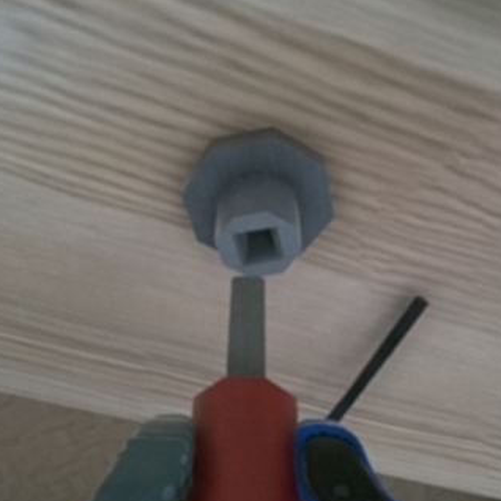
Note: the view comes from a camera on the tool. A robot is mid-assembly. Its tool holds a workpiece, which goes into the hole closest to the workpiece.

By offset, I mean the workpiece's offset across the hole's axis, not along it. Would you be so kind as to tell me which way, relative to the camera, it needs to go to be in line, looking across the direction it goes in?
Away from the camera
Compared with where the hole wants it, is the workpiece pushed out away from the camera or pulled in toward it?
Pulled in
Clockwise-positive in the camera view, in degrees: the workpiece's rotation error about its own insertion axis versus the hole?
12°
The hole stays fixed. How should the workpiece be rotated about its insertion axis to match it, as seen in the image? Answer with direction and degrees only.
counterclockwise 12 degrees
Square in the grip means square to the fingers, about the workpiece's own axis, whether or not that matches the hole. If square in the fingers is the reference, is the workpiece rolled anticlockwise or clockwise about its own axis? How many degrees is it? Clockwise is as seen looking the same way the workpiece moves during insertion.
2 degrees anticlockwise
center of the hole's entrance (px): (258, 246)
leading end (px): (248, 285)
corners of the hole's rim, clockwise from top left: (233, 234), (274, 227), (282, 258), (243, 265)
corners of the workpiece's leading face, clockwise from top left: (232, 273), (264, 273), (263, 296), (233, 296)
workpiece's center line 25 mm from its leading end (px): (246, 369)
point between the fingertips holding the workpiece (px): (245, 431)
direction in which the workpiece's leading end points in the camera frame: [0.02, -0.63, 0.78]
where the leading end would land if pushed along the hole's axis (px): (250, 192)
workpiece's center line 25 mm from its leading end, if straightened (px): (246, 370)
